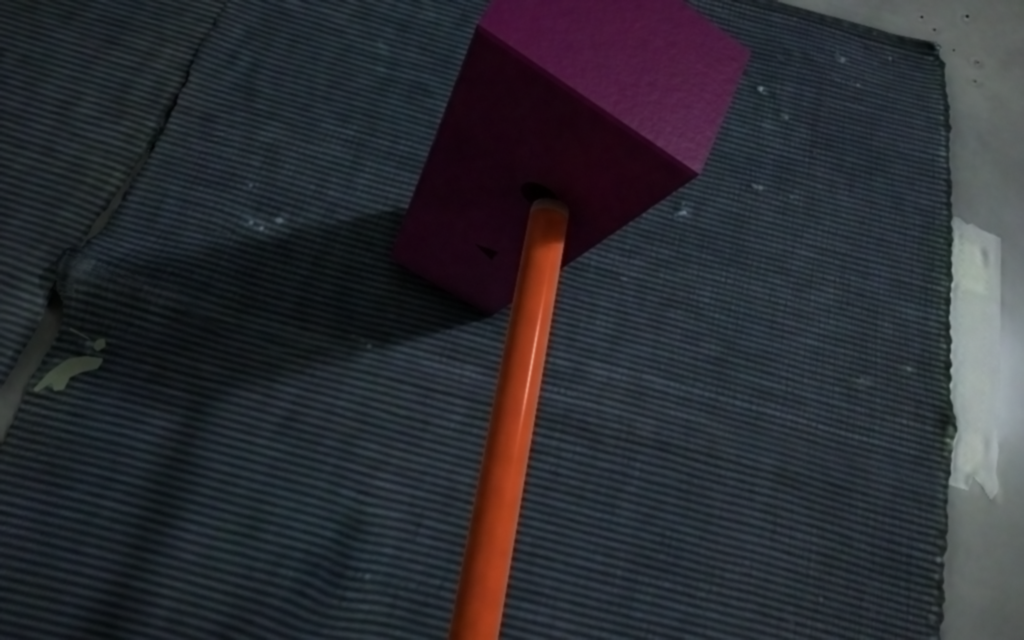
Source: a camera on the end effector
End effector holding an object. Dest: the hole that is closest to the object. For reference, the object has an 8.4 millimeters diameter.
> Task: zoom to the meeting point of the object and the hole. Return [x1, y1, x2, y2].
[430, 170, 620, 360]
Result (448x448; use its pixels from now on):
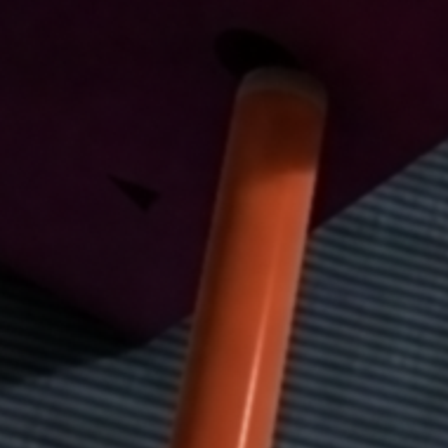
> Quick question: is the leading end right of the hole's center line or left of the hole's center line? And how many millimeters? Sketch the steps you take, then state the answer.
Leading end at (283, 90), hole at (258, 62)
Gap along the axis ≈ 2.7 mm
Pushed straight in, it lands at (295, 66)
Its miss has a component of 34.8 px right
Scale that way ≈ 10.64 px/mm
Offset = 34.8 / 10.64 = 3.3 mm
Answer: Right, 3.3 mm
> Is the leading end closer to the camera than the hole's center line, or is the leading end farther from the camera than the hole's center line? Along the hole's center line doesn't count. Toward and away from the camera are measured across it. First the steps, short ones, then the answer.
Leading end at (283, 90), hole at (258, 62)
Gap along the axis ≈ 2.7 mm
Pushed straight in, it lands at (295, 66)
Its miss has a component of 13.2 px closer to the camera
Scale that way ≈ 5.46 px/mm
Offset = 13.2 / 5.46 = 2.4 mm
Answer: Closer
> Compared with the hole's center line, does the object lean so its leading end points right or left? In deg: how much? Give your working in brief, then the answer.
Leading end at (283, 90)
20 mm back along its center line: (248, 287)
If it were straight, that would be at (192, 270)
The difference has a component of 57.4 px right
At about 11.36 px/mm, that's 57.4 / 11.36 = 5.1 mm
Its back end leans asin(5.1 / 20) = 15° that way, so its leading end points left
Answer: Left, 15 deg
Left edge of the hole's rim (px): (214, 38)
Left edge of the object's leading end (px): (240, 78)
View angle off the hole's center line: 60 deg
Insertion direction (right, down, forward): [0.42, -0.85, 0.30]
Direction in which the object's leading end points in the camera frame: [0.18, -0.93, 0.33]
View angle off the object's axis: 59 deg
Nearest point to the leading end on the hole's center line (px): (247, 85)
